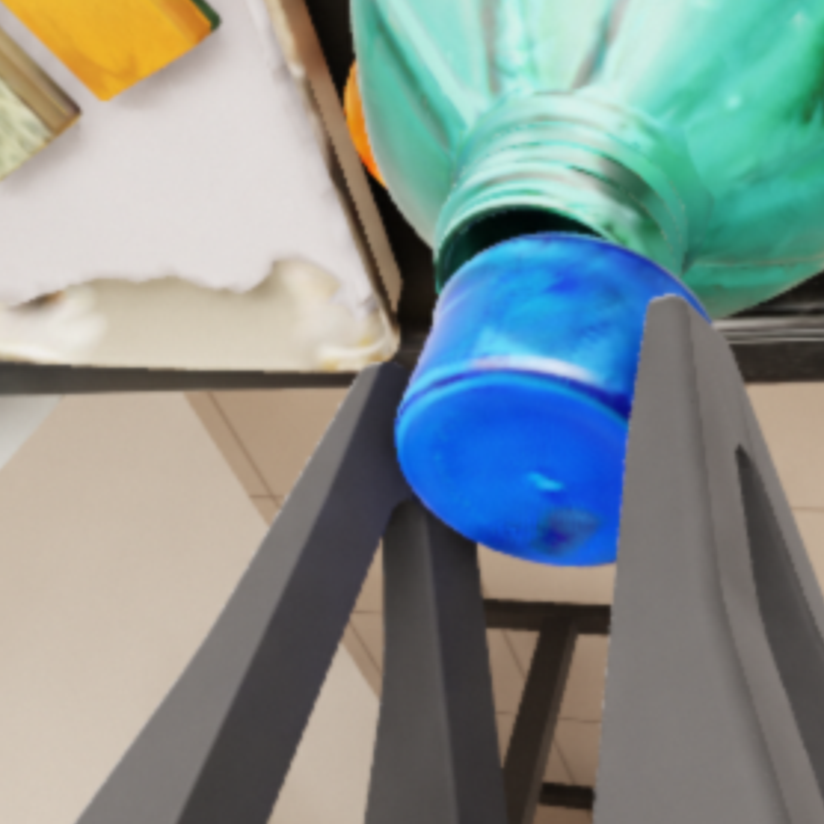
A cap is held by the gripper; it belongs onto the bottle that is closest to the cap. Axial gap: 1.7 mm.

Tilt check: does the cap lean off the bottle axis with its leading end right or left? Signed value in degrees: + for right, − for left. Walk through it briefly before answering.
Leading end at (577, 347)
20 mm back along its center line: (539, 476)
If it were straight, that would be at (536, 476)
The difference has a component of 3.0 px right
At about 9.62 px/mm, that's 3.0 / 9.62 = 0.3 mm
Its tail end leans asin(0.3 / 20) = 1° that way, so its leading end points left
Final answer: -1
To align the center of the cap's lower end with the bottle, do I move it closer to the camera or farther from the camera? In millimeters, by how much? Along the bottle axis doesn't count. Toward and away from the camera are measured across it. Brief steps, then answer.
Leading end at (577, 347), bottle at (541, 296)
Gap along the axis ≈ 1.7 mm
Pushed straight on, it lands at (580, 337)
Its miss has a component of 25.7 px farther from the camera
Scale that way ≈ 6.07 px/mm
Offset = 25.7 / 6.07 = 4.2 mm
Final answer: closer, 4.2 mm
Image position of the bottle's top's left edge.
(433, 258)
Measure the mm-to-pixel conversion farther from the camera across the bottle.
6.2
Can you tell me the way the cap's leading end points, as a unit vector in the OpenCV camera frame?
[0.19, -0.59, 0.78]
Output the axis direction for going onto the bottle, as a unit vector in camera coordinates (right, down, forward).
[0.20, -0.59, 0.78]
